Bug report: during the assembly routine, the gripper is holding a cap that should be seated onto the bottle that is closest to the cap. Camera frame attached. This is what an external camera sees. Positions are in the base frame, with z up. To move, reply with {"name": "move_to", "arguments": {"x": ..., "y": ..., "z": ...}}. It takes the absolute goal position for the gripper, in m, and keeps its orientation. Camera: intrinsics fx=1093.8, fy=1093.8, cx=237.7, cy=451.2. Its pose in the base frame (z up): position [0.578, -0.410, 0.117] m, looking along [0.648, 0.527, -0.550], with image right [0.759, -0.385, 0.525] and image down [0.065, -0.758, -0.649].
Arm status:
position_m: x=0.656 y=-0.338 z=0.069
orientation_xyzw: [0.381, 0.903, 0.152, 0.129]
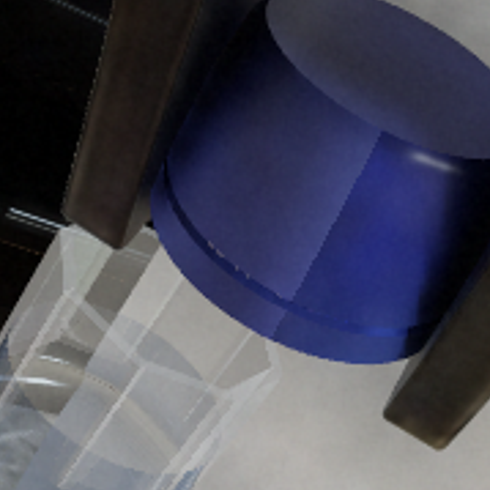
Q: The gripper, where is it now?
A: x=0.656 y=-0.338 z=0.069

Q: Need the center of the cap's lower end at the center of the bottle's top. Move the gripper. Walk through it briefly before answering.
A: Now at x=0.656 y=-0.338 z=0.069
Move by x=-0.009 y=0.001 z=-0.009
x: 0.656 - 0.009 = 0.647
y: -0.338 + 0.001 = -0.337
z: 0.069 - 0.009 = 0.060
Answer: {"name": "move_to", "arguments": {"x": 0.647, "y": -0.337, "z": 0.060}}
